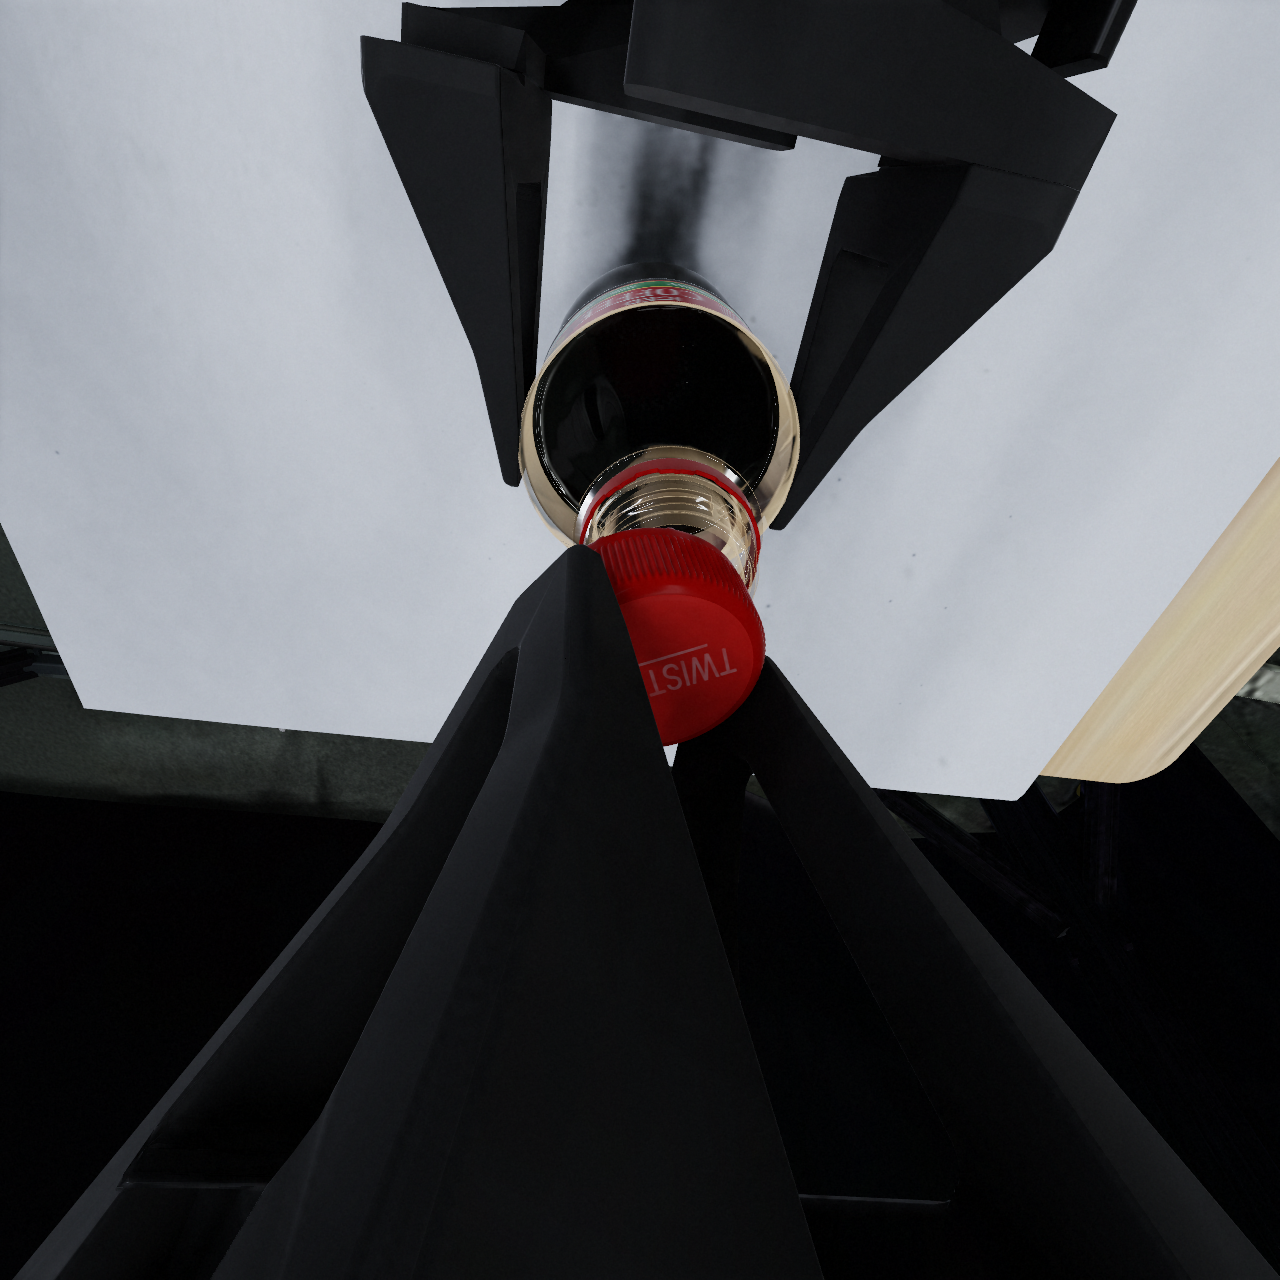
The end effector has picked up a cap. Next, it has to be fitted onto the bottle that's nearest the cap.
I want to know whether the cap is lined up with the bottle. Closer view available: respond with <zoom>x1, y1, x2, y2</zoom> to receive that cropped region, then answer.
<zoom>450, 310, 870, 730</zoom>
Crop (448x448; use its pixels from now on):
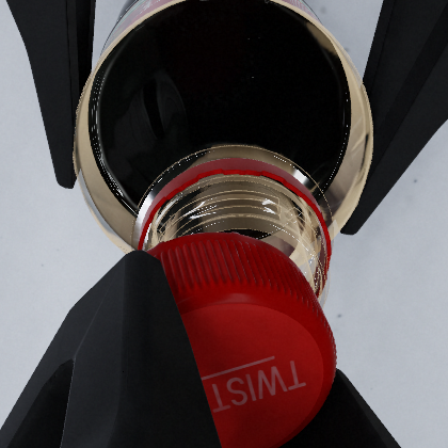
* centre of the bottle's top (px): (238, 300)
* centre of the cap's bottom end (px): (205, 329)
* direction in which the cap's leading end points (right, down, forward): [-0.16, -0.61, 0.78]
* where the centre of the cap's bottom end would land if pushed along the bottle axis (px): (204, 302)
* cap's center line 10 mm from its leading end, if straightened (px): (206, 375)
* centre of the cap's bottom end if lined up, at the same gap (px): (240, 327)

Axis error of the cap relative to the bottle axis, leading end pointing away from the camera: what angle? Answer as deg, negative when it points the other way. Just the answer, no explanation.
-3.0

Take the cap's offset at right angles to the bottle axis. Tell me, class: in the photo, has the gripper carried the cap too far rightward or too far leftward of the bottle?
It has carried it too far leftward.

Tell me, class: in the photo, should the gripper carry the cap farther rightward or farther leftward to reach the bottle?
It should carry it farther rightward.

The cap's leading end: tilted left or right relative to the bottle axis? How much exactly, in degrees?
left, 8.3°
